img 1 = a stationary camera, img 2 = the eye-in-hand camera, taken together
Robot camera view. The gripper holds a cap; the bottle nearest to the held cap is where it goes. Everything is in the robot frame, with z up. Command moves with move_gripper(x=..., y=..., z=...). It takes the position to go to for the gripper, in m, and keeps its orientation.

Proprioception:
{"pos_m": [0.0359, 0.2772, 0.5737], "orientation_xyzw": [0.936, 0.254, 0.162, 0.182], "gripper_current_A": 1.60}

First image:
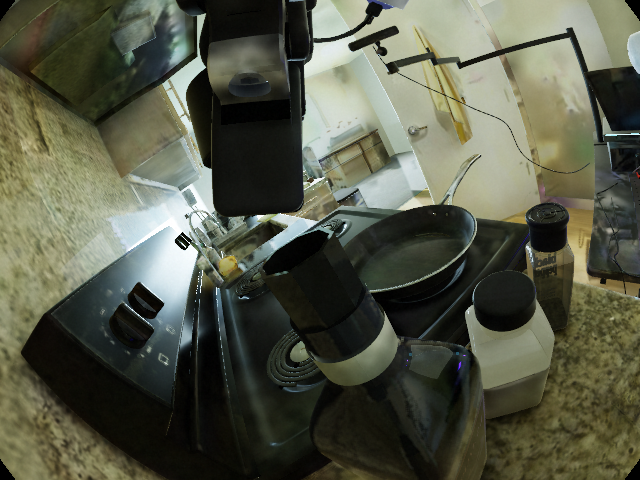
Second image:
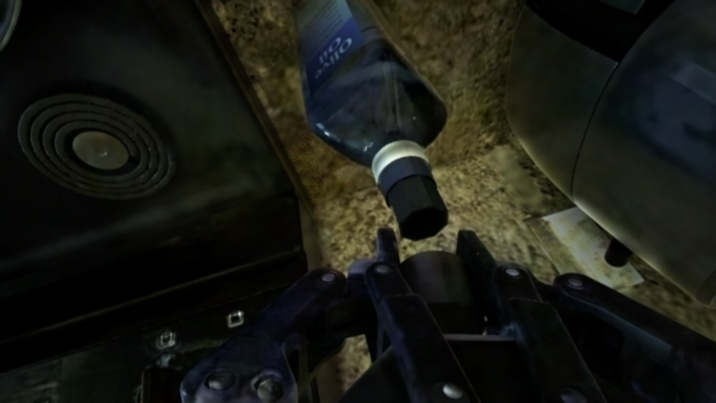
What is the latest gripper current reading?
1.60 A
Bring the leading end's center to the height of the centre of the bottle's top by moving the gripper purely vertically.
move_gripper(x=0.0359, y=0.2772, z=0.5407)
